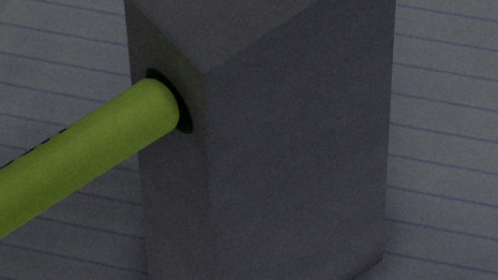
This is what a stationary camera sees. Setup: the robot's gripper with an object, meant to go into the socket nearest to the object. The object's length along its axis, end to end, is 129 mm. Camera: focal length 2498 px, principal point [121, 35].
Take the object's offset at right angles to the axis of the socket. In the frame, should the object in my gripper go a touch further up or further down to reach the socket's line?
down

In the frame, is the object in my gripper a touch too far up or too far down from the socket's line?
up

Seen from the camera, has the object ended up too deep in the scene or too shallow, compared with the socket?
Too shallow

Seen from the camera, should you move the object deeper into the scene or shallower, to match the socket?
Deeper

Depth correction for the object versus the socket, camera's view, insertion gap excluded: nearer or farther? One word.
farther

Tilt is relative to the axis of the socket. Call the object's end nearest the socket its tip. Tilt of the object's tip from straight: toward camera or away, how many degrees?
Away, 8.3°
